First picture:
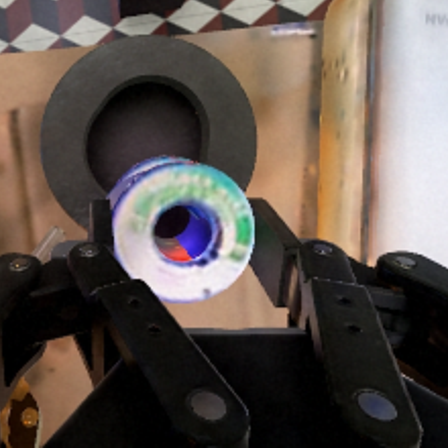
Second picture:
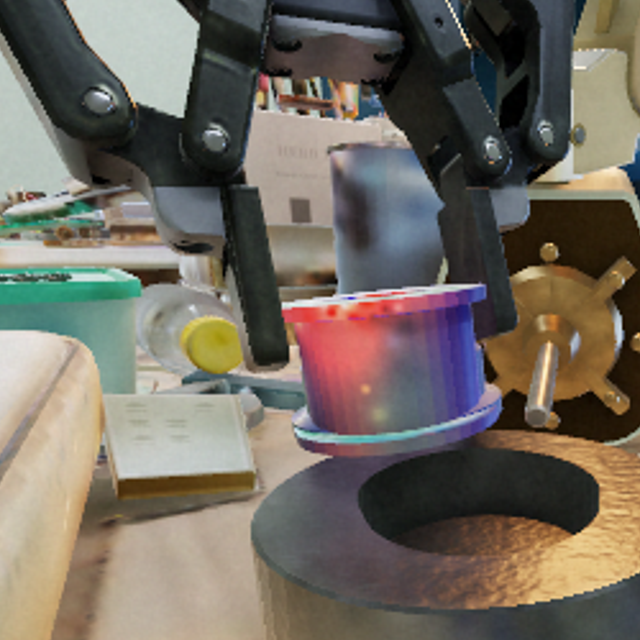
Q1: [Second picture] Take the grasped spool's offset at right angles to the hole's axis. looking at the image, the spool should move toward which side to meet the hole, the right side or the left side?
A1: the right side
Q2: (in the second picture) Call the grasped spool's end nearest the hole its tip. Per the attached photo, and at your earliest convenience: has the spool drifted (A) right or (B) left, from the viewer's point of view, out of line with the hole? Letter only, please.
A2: B
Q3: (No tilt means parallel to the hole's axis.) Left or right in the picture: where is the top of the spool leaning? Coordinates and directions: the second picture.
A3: Left
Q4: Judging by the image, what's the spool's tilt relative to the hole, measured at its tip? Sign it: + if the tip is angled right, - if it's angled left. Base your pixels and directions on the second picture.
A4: 6°
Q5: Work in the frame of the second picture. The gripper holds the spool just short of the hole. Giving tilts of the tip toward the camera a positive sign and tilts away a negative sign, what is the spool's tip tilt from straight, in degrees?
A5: +2°
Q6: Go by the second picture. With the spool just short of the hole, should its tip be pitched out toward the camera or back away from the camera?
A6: Back away from the camera
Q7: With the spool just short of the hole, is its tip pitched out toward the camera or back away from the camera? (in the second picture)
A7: Out toward the camera
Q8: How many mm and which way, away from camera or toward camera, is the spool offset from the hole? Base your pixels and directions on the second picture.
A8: 30.0 mm away from the camera.
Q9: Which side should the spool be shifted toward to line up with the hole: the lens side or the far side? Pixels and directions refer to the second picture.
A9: the lens side
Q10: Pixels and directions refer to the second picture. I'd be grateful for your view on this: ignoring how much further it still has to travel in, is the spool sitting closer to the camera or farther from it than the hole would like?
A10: farther
